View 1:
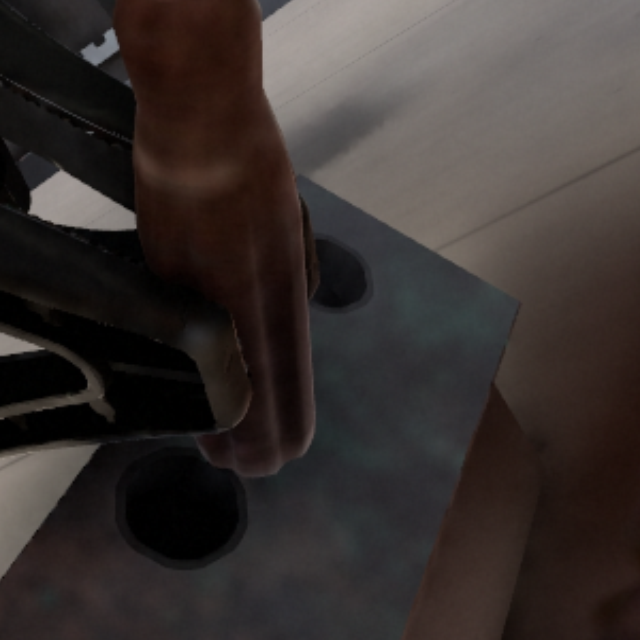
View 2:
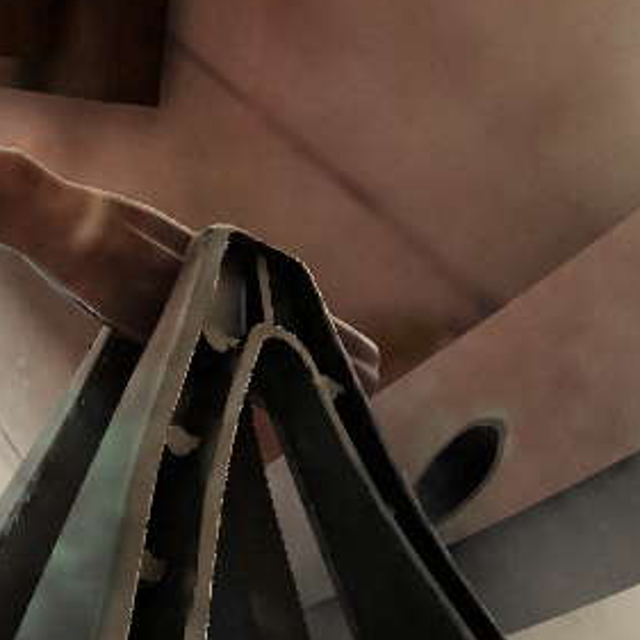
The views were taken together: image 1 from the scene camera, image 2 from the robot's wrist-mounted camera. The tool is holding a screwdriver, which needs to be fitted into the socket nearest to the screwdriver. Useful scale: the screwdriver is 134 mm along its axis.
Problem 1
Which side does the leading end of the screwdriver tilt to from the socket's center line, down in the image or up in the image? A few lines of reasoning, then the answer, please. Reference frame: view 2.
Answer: Leading end at [352, 393]
50 mm back along its center line: [11, 200]
If it were straight, that would be at [49, 138]
The difference has a component of 66.0 px down in the image
At about 8.75 px/mm, that's 66.0 / 8.75 = 7.5 mm
Its rear end leans asin(7.5 / 50) = 9° that way, so its leading end points up in the image
Answer: up
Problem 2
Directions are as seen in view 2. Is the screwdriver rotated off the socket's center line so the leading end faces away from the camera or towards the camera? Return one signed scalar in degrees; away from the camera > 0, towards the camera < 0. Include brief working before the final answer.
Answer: If it were straight, the screwdriver would be seen about 72° from end-on
It's seen about 54° from end-on
Its rear end leans 72 - 54 = 18° towards the camera, so its leading end points away from the camera
Answer: 18
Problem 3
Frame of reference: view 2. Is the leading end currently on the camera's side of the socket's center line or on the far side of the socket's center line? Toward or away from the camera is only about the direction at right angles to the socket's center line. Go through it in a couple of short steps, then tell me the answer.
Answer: View 2: leading end at [352, 393], socket at [455, 471]
View 1: leading end at [256, 435], socket at [183, 505]
Let g be the gap along the axis, d the offset away from view 2's camera, and s the offset downward in view 2
s ≈ 0.9 mm
In view 2 it looks 16.7 mm out along the axis: 0.9 g + 0.44 d = 16.7
In view 1 it looks 4.4 mm across the axis (right is positive): 0.81 d - 0.59 s = 4.4
Solving: g = 15.6 mm, d = 6.1 mm
Answer: far side
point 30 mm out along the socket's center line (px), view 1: [240, 381]
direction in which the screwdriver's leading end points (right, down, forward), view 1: [0.00, 0.58, 0.81]
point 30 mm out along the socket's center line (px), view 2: [280, 323]
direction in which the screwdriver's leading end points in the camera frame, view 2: [0.78, 0.46, 0.42]
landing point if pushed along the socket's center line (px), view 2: [435, 464]
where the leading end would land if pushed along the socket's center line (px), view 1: [225, 492]
